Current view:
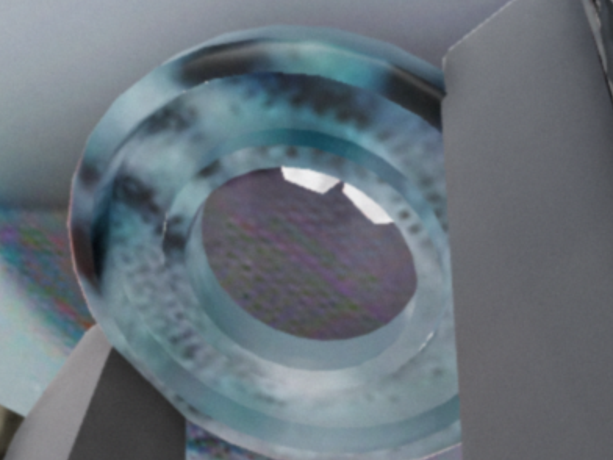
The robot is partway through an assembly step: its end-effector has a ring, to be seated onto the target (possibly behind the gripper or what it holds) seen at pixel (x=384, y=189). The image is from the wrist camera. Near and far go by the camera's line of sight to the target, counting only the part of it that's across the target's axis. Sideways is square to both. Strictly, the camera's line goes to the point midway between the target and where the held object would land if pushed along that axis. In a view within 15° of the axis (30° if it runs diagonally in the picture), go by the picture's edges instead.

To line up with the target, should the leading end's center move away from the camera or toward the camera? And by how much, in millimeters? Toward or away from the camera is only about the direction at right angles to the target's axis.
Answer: 3.2 mm toward
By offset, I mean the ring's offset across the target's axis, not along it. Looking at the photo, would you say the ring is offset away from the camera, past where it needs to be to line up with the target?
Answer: Yes
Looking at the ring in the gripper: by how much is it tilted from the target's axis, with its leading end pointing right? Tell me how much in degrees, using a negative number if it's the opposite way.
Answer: -3.8
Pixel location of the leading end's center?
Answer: (308, 246)
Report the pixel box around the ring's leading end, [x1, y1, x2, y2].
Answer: [93, 24, 553, 431]
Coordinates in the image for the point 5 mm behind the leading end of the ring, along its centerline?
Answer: (297, 274)
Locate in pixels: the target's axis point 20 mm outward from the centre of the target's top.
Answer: (336, 286)
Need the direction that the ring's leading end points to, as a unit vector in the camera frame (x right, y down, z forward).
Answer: [0.27, -0.40, 0.87]
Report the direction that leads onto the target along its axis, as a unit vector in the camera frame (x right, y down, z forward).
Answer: [0.33, -0.38, 0.86]
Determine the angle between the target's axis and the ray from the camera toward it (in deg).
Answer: 29.5
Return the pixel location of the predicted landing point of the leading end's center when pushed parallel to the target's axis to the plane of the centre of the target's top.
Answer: (339, 193)
